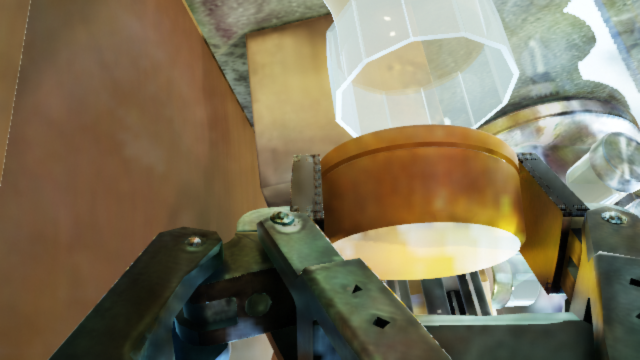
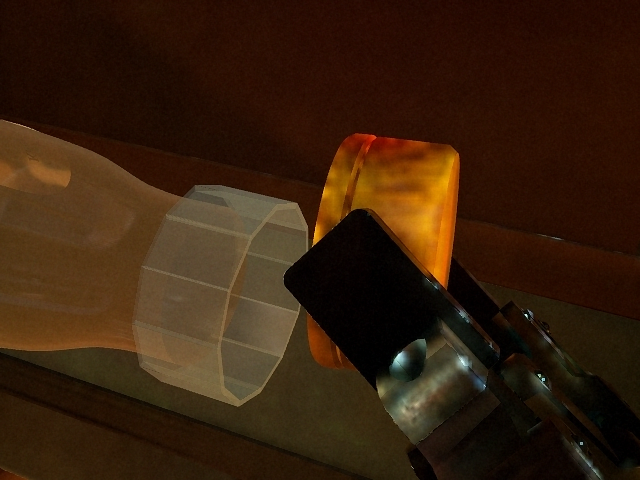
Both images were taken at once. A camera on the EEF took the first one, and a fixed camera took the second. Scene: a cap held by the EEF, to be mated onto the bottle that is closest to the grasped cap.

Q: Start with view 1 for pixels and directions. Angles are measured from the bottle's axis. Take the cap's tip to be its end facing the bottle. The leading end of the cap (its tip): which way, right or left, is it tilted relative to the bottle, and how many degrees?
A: Right, 7°
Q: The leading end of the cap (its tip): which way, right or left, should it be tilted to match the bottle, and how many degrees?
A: Left, 7°
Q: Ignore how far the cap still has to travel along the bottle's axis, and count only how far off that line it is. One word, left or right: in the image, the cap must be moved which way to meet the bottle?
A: right
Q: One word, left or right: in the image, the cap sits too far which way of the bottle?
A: left
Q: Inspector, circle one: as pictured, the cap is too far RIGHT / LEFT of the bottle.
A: Left
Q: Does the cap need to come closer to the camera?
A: Yes.
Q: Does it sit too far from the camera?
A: Yes.
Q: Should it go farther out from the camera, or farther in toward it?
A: Farther in toward the camera, 14.0 mm.
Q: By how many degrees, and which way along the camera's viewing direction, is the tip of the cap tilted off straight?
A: 3° toward the camera
